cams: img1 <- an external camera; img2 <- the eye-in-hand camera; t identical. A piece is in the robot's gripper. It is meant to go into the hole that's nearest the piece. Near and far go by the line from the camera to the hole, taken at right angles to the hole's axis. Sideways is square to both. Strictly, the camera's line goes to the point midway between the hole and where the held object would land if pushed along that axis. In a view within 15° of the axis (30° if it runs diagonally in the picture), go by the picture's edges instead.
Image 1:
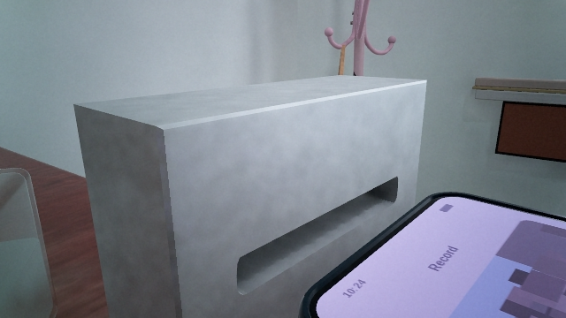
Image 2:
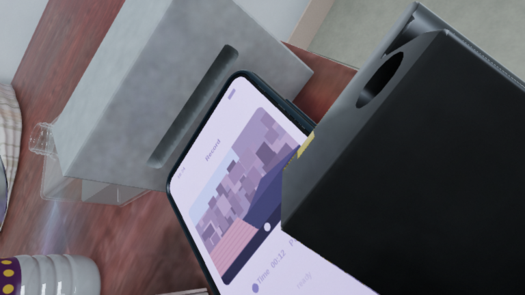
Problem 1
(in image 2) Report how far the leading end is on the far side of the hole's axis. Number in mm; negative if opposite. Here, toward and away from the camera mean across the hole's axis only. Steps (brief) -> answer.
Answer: Image 2: leading end at (203, 128), hole at (191, 110)
Image 1: leading end at (375, 246), hole at (336, 223)
Let g be the gap along the axis, d the offset away from image 2's camera, and s the offset to the right in image 2
s ≈ -0.8 mm
In image 2 it looks 10.6 mm out along the axis: 0.64 g + 0.77 d = 10.6
In image 1 it looks 2.0 mm across the axis (down is positive): 0.99 d - 0.14 s = 2.0
Solving: g = 14.3 mm, d = 1.9 mm
Answer: 1.9
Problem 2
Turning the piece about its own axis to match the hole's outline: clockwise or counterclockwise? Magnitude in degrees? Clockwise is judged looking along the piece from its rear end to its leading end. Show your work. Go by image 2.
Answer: Across its leading end, its midline runs from (172, 177) to (238, 73)
Matched to the hole, that would run from (168, 177) to (242, 75)
So it's rolled about 5° counterclockwise
Answer: Clockwise, 5°
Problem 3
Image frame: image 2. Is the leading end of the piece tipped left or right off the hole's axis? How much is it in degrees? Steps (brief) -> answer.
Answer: Leading end at (203, 128)
50 mm back along its center line: (254, 199)
If it were straight, that would be at (257, 197)
The difference has a component of 4.3 px left
At about 2.54 px/mm, that's 4.3 / 2.54 = 1.7 mm
Its rear end leans asin(1.7 / 50) = 2° that way, so its leading end points right
Answer: Right, 2°
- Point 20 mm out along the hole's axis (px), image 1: (398, 246)
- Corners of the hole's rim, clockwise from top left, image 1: (235, 259), (398, 175), (396, 201), (237, 299)
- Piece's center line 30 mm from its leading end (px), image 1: (495, 292)
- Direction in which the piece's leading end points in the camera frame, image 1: [-0.71, -0.18, 0.68]
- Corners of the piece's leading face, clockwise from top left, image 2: (231, 70), (245, 77), (179, 178), (164, 176)
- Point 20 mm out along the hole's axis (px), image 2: (208, 132)
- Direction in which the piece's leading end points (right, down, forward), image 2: [-0.52, -0.60, 0.61]
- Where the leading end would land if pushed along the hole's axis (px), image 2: (191, 114)
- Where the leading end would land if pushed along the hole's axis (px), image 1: (333, 229)
